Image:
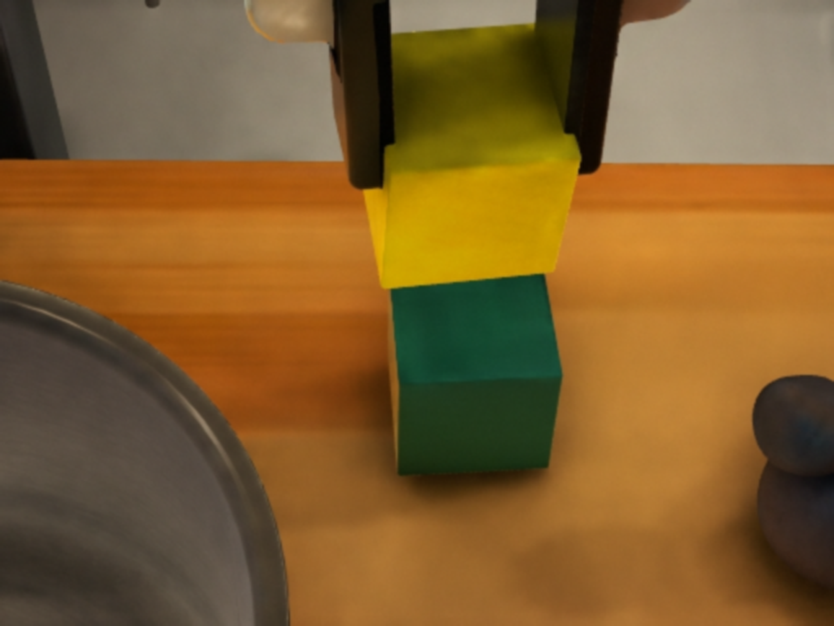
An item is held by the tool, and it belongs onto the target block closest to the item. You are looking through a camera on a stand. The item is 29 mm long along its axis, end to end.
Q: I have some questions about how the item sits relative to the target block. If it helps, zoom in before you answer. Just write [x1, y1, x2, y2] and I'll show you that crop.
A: [200, 0, 710, 510]
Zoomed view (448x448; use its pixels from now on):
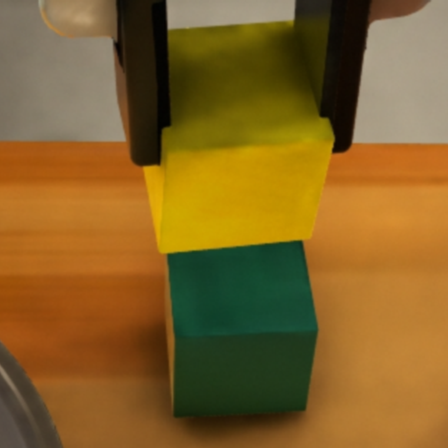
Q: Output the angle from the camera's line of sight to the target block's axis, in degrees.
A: 40.5°
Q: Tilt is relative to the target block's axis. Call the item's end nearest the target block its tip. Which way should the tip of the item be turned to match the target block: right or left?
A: Right
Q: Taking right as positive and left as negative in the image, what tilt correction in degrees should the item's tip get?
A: 3.1°
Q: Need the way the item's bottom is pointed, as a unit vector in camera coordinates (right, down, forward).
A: [-0.06, 0.57, 0.82]
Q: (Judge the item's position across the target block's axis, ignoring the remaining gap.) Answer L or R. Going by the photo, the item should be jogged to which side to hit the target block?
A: R
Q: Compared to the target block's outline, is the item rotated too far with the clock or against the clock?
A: against
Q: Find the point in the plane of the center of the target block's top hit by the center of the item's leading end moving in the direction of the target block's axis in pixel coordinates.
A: (217, 275)
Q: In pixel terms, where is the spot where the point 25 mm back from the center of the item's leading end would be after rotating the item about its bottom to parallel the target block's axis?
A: (227, 88)
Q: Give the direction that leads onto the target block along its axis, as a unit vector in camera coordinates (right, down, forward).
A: [-0.02, 0.65, 0.76]
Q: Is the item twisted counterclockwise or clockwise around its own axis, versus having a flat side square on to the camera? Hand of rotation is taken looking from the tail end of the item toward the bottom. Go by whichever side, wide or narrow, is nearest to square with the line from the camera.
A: counterclockwise
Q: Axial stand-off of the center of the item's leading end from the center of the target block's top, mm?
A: 26 mm
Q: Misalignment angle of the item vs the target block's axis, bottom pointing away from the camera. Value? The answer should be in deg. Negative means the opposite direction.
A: +5.8
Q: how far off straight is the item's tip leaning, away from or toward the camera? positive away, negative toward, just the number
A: +5.8°
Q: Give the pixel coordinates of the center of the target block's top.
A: (239, 278)
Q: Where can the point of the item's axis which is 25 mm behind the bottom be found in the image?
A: (234, 99)
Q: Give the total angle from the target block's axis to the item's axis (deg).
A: 6.6°
